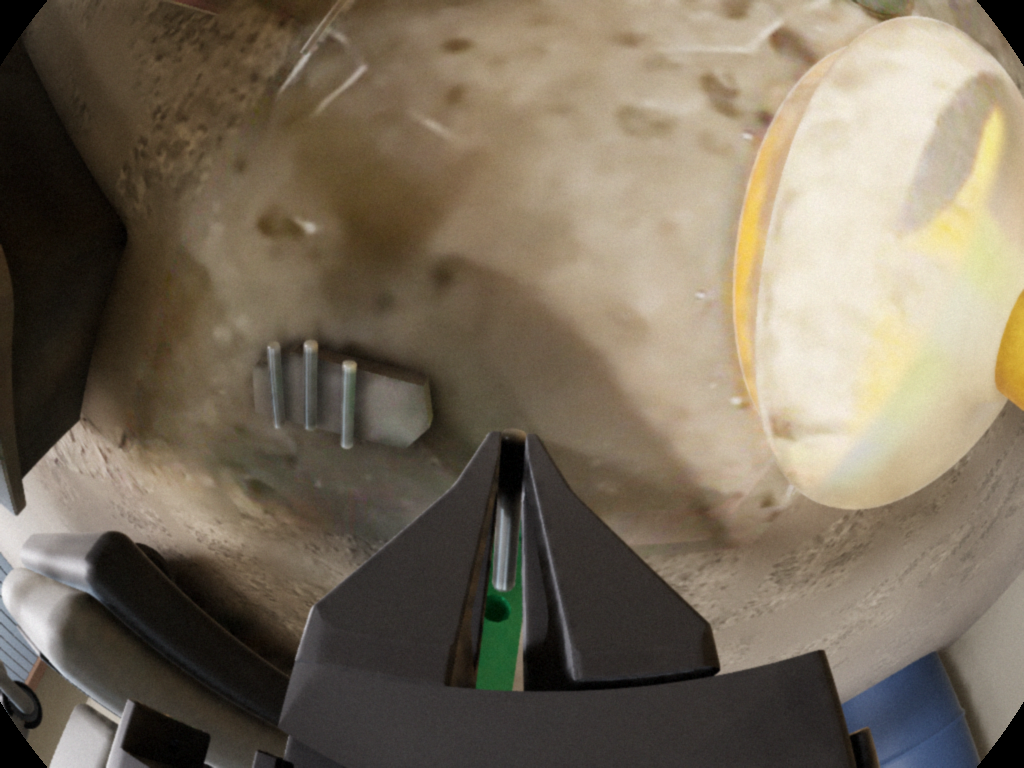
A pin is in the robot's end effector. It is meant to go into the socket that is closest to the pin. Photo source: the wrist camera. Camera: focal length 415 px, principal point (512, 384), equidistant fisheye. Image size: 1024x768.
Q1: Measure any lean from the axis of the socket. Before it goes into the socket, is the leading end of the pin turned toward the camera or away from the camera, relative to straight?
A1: toward
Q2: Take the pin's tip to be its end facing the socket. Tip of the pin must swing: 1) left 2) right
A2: 1
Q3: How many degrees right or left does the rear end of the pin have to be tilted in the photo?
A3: 15° right.
